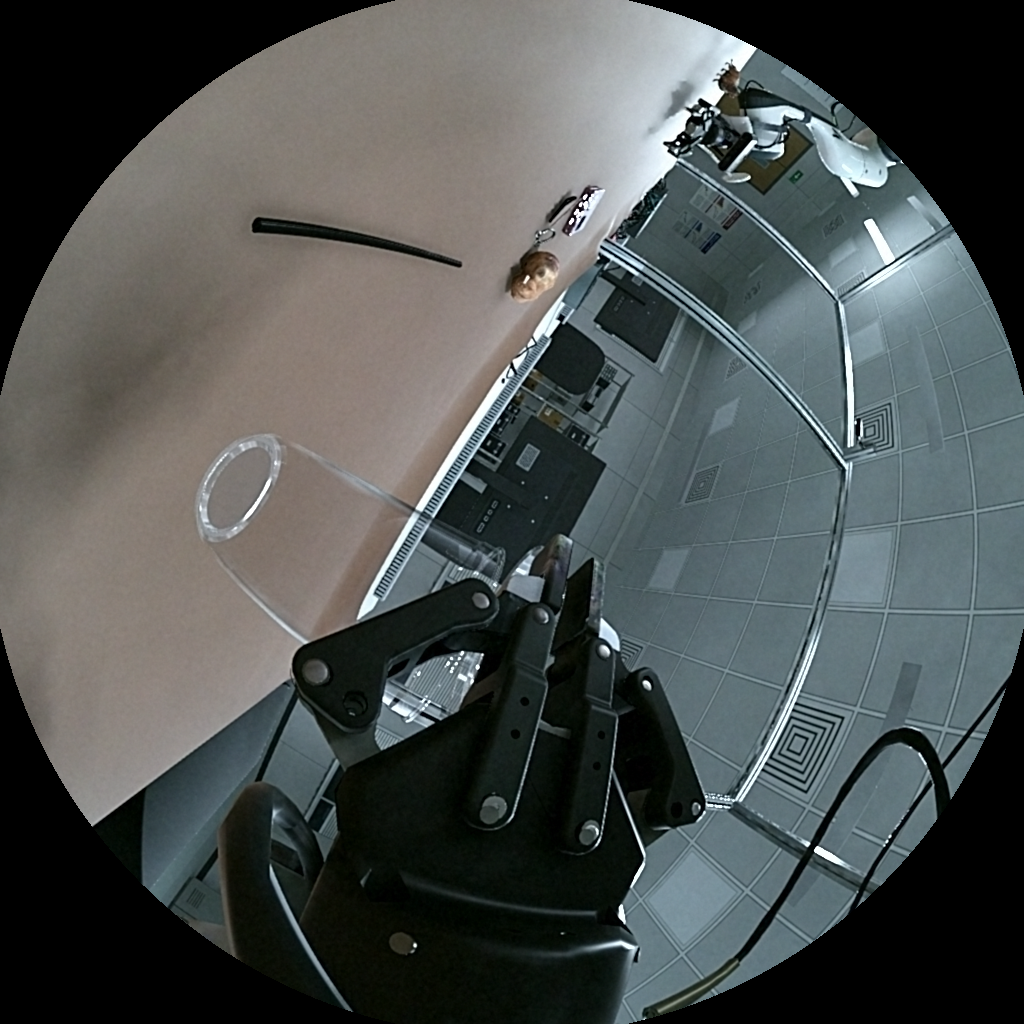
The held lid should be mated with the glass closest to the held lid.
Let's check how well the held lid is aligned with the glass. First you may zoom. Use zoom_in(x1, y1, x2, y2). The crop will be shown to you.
zoom_in(260, 490, 590, 820)
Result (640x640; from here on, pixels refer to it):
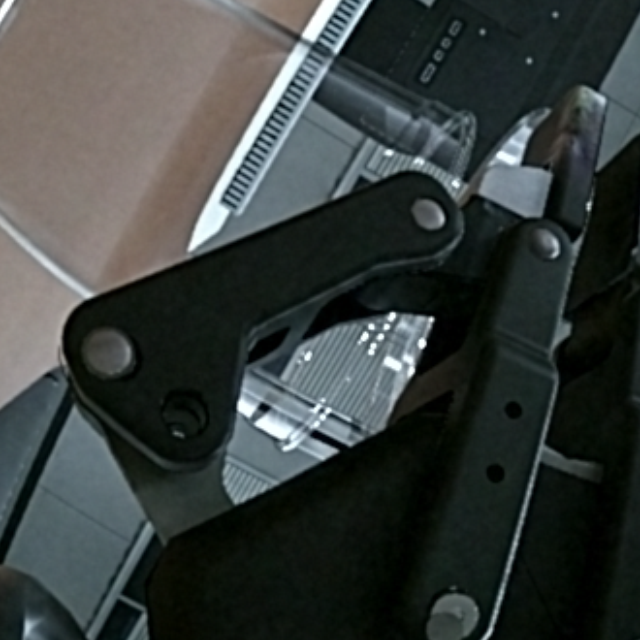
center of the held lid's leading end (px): (449, 276)
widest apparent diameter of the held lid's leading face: 391 px
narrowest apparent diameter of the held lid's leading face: 86 px
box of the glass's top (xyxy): [283, 115, 477, 452]
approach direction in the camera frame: [-0.85, -0.52, -0.10]
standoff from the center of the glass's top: 16.4 mm
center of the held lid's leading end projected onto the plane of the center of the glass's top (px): (394, 245)
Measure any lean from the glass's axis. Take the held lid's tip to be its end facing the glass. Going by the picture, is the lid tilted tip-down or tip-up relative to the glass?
tip-down
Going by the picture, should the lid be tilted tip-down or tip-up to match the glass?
tip-up
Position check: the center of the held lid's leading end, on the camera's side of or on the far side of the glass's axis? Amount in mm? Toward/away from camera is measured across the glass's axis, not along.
Hard to tell from this view: probably between 3.0 mm to the camera's side and 12.0 mm to the far side. A closer look or another angle would help.
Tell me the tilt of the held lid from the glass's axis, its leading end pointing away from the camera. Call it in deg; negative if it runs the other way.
1
